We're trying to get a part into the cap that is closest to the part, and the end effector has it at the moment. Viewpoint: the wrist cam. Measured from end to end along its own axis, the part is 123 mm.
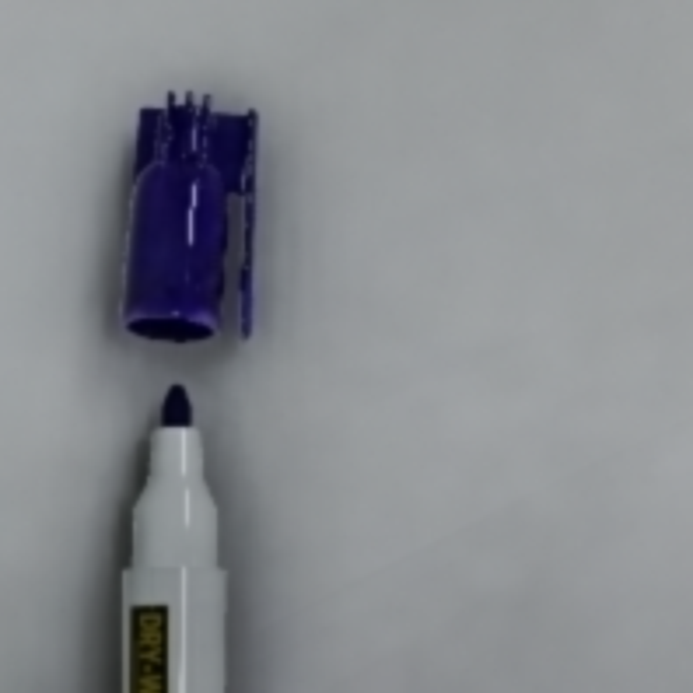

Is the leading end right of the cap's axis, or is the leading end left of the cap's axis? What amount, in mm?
right, 2 mm

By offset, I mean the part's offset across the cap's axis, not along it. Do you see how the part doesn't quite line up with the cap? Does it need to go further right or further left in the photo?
It needs to go further left.

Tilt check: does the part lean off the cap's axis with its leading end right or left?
left

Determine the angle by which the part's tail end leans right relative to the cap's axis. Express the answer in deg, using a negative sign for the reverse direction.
3.7
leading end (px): (177, 383)
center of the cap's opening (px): (169, 329)
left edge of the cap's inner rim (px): (126, 326)
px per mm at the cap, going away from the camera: 1.8
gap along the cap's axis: 9 mm
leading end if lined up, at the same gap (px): (165, 382)
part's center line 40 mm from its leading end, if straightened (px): (156, 647)
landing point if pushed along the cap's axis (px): (181, 330)
